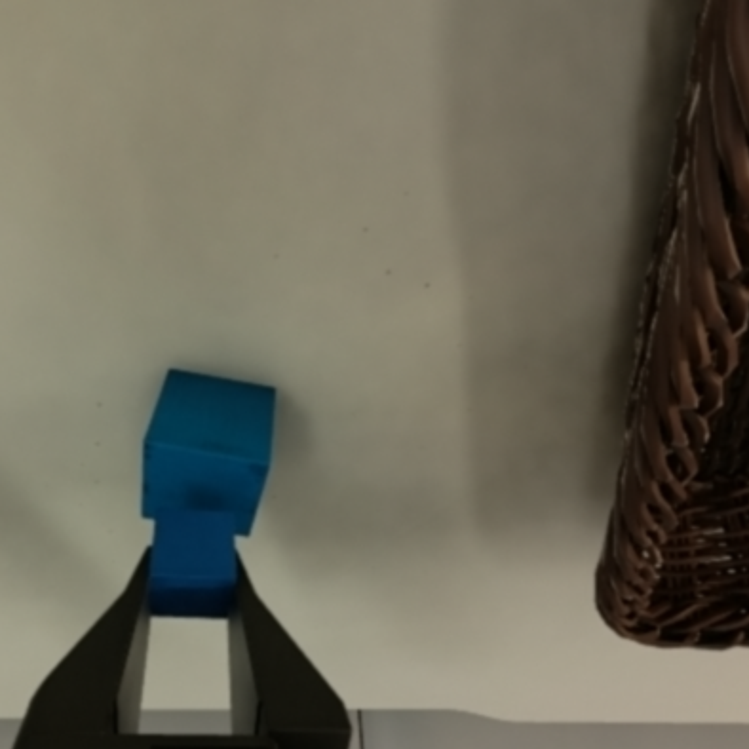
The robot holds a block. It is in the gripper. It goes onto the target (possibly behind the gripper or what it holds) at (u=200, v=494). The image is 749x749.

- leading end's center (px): [192, 532]
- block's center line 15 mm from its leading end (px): [191, 565]
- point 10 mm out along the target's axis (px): [196, 513]
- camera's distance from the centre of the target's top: 20.8 cm
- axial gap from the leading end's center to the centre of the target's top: 18.1 mm
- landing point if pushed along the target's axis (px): [199, 497]
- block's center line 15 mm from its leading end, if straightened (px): [186, 565]
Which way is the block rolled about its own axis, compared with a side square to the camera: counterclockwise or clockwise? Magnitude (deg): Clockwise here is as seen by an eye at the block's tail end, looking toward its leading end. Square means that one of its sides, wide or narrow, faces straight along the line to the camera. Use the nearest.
2° clockwise
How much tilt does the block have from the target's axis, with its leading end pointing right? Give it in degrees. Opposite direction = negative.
-8
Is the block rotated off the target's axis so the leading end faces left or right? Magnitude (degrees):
8° left
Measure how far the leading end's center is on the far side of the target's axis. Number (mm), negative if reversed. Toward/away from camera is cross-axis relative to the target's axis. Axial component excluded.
2.0
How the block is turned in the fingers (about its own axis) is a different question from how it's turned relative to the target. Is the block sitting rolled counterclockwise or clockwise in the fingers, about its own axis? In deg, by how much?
2° clockwise
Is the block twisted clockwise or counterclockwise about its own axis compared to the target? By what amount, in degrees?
2° counterclockwise
